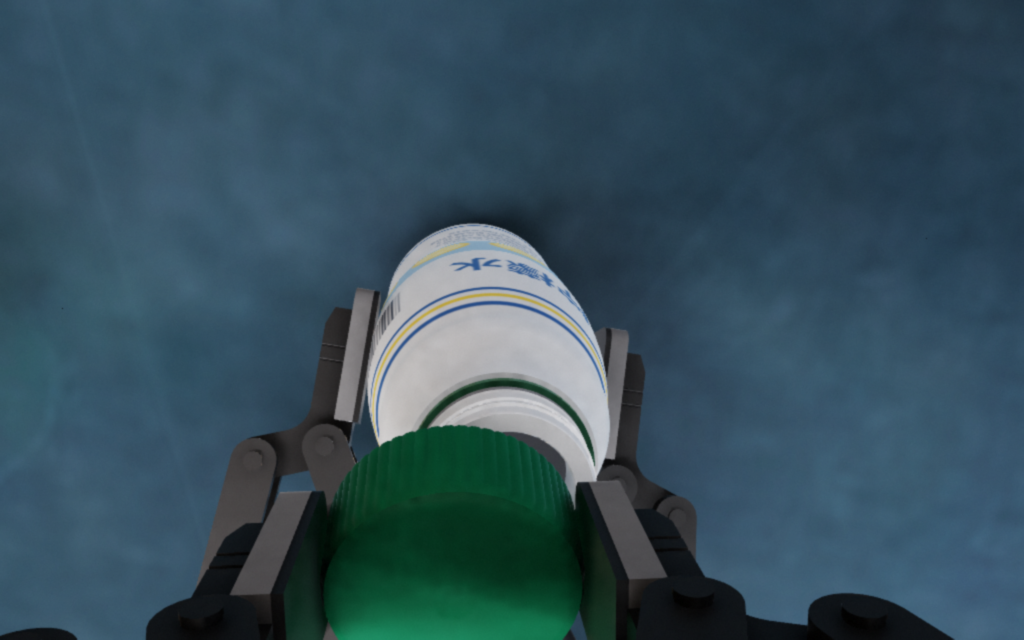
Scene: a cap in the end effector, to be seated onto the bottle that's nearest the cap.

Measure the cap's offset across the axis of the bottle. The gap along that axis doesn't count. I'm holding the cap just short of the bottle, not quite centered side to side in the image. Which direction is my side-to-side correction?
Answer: Rightward.
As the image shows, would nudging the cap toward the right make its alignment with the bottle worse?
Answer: No
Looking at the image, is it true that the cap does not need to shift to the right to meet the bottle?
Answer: No
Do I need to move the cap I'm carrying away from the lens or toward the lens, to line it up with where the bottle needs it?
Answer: I need to move it away from the lens.
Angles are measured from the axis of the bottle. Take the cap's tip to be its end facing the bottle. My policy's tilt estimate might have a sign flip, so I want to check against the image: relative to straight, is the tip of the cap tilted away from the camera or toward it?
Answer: The tip is tilted toward the camera.
